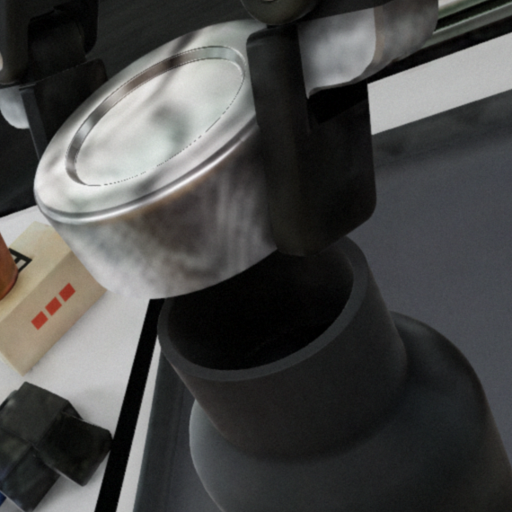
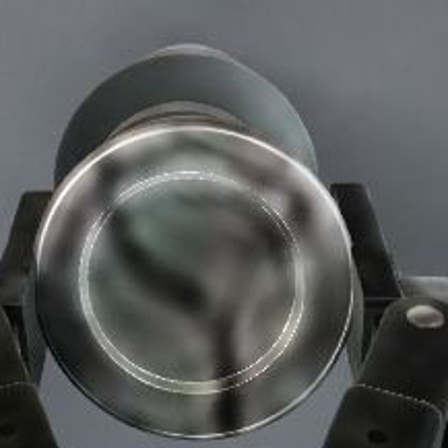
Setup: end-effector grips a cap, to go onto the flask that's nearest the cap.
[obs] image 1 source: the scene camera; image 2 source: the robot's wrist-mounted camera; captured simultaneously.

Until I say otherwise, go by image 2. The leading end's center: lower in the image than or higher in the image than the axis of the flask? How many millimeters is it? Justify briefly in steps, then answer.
Leading end at (190, 258), flask at (181, 217)
Gap along the axis ≈ 28.1 mm
Pushed straight on, it lands at (191, 228)
Its miss has a component of 10.8 px toward the bottom of the picture
Scale that way ≈ 4.39 px/mm
Offset = 10.8 / 4.39 = 2.5 mm
Answer: Lower, 2.5 mm

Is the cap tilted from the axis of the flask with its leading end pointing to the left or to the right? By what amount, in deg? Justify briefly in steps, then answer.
Leading end at (190, 258)
20 mm back along its center line: (189, 279)
If it were straight, that would be at (190, 284)
The difference has a component of 0.7 px to the left
At about 5.77 px/mm, that's 0.7 / 5.77 = 0.1 mm
Its tail end leans asin(0.1 / 20) = 0° that way
Answer: 0°

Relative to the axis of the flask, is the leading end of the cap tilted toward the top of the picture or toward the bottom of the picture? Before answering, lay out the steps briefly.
Leading end at (190, 258)
20 mm back along its center line: (189, 279)
If it were straight, that would be at (190, 284)
The difference has a component of 5.4 px toward the top of the picture
At about 5.6 px/mm, that's 5.4 / 5.6 = 1.0 mm
Its tail end leans asin(1.0 / 20) = 3° that way, so its leading end points toward the bottom of the picture
Answer: Down

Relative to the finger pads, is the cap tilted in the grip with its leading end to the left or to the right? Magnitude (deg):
0°

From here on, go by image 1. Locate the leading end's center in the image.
(201, 198)

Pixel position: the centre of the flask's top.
(253, 297)

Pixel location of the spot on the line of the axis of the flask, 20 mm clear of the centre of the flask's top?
(218, 234)

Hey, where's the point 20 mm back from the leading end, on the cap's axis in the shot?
(157, 127)

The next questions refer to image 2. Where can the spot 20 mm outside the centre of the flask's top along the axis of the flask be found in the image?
(180, 236)

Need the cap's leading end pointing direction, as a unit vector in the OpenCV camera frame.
[0.15, -0.04, 0.99]

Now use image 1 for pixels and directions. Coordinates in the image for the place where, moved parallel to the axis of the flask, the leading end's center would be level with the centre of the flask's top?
(251, 288)

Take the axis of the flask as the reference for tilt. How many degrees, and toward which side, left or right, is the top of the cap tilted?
2 degrees, left

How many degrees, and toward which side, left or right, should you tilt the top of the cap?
2 degrees, right
